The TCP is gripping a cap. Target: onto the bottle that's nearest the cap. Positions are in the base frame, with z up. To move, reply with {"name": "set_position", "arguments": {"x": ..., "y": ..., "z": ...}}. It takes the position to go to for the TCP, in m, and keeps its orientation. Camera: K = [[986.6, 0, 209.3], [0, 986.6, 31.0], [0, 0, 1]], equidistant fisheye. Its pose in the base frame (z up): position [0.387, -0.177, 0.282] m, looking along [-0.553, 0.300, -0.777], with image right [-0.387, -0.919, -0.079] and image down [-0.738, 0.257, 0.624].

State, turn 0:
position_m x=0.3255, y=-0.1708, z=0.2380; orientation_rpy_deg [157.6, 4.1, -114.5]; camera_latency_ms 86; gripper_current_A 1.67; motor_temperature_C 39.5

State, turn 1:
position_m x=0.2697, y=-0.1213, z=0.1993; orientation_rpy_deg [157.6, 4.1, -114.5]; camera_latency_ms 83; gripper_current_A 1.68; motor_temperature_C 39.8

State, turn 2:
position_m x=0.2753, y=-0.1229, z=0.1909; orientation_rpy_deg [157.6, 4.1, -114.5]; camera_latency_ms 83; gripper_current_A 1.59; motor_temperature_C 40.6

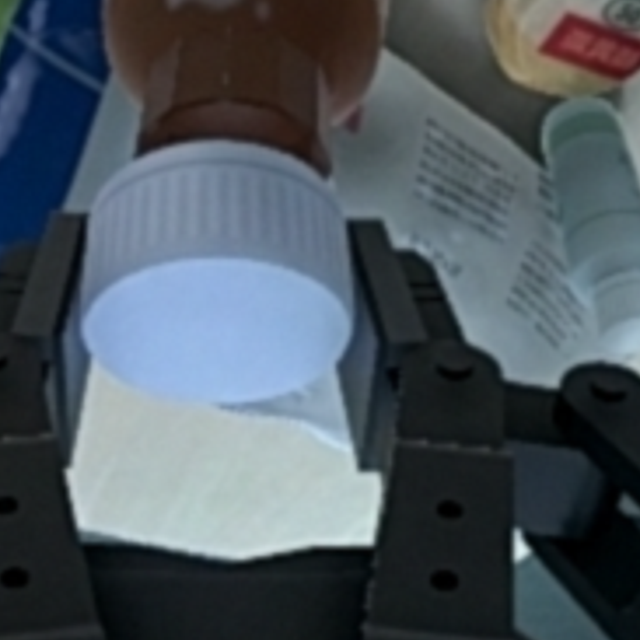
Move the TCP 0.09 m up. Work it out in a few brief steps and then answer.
Now at x=0.2753, y=-0.1229, z=0.1909
Move by x=0.0000, y=0.0000, z=0.0900
x: 0.2753 + 0.0000 = 0.2753
y: -0.1229 + 0.0000 = -0.1229
z: 0.1909 + 0.0900 = 0.2809
Answer: {"name": "set_position", "arguments": {"x": 0.2753, "y": -0.1229, "z": 0.2809}}
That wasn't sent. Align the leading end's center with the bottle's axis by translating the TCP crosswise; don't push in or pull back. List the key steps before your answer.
Now at x=0.2753, y=-0.1229, z=0.1909
Move by x=-0.0034, y=0.0000, z=0.0000
x: 0.2753 - 0.0034 = 0.2719
y: -0.1229 + 0.0000 = -0.1229
z: 0.1909 + 0.0000 = 0.1909
Answer: {"name": "set_position", "arguments": {"x": 0.2719, "y": -0.1229, "z": 0.1909}}
